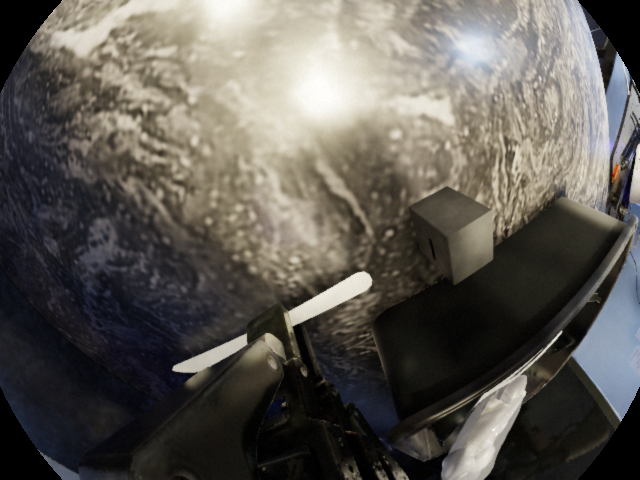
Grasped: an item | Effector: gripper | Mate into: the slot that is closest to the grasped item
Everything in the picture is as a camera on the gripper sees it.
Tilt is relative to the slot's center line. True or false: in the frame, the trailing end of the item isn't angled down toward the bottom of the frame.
False

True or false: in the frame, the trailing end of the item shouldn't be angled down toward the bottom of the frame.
True

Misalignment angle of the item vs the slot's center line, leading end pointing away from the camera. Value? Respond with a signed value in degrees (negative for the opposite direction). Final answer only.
-5

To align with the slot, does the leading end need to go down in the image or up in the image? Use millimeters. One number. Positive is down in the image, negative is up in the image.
+3.2

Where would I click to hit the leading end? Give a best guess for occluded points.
(370, 276)

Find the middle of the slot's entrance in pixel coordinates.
(432, 249)

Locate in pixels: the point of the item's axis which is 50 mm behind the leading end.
(284, 324)

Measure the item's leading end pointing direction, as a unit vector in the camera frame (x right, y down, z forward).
[0.84, -0.52, -0.14]

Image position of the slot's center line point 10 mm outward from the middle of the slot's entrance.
(415, 259)

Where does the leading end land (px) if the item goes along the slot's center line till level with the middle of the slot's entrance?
(429, 244)
